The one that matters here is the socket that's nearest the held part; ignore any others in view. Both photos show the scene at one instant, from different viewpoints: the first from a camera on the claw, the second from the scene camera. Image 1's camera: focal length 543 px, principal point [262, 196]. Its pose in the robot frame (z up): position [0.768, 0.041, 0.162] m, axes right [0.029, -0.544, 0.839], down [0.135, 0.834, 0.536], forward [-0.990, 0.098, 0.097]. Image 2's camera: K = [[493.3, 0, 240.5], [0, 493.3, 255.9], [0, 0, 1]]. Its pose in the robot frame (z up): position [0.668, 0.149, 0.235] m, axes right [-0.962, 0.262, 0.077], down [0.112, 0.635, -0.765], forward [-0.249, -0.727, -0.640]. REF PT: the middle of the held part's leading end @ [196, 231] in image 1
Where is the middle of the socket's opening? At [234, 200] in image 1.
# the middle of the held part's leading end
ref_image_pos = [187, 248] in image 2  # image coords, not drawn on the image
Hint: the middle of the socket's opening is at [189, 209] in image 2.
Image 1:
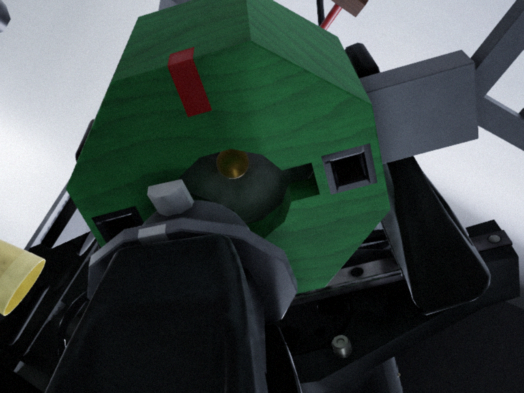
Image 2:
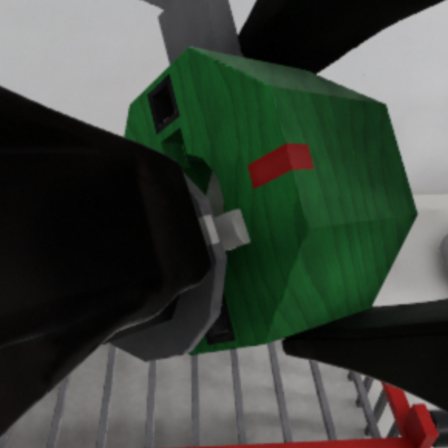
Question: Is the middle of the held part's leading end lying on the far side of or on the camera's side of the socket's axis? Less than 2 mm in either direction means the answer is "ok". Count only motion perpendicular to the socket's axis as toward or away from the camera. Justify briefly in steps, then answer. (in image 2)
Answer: Image 2: leading end at [187, 248], socket at [189, 209]
Image 1: leading end at [196, 231], socket at [234, 200]
Let g be the gap along the axis, d the offset away from image 2's camera, and s the offset downward in image 2
s ≈ 8.6 mm
In image 2 it looks 1.2 mm out along the axis: 0.8 g + 0.6 d - 0.03 s = 1.2
In image 1 it looks 6.7 mm out along the axis: 0.59 g - 0.81 d + 0.06 s = 6.7
Solving: g = 4.9 mm, d = -4.1 mm
Answer: camera's side

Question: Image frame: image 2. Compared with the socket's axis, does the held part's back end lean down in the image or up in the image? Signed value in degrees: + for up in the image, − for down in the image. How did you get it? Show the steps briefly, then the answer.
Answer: Leading end at [187, 248]
10 mm back along its center line: [155, 255]
If it were straight, that would be at [148, 254]
The difference has a component of 1.6 px down in the image
At about 4.88 px/mm, that's 1.6 / 4.88 = 0.3 mm
Its back end leans asin(0.3 / 10) = 2° that way, so its leading end points up in the image
Answer: -2

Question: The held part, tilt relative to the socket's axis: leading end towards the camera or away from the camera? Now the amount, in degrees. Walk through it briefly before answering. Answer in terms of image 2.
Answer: Leading end at [187, 248]
10 mm back along its center line: [155, 255]
If it were straight, that would be at [148, 254]
The difference has a component of 5.6 px towards the camera
At about 2.64 px/mm, that's 5.6 / 2.64 = 2.1 mm
Its back end leans asin(2.1 / 10) = 12° that way, so its leading end points away from the camera
Answer: away, 12 degrees
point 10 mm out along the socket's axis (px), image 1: [235, 229]
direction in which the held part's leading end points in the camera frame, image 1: [-0.03, -0.74, 0.67]
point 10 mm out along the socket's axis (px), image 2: [152, 212]
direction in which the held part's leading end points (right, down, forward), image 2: [0.57, -0.15, 0.81]
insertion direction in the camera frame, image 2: [0.73, -0.13, 0.67]
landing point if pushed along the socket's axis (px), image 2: [204, 246]
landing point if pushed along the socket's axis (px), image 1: [197, 218]

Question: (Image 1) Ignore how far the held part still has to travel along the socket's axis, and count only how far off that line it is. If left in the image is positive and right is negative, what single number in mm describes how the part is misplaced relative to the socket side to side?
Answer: +8.0 mm
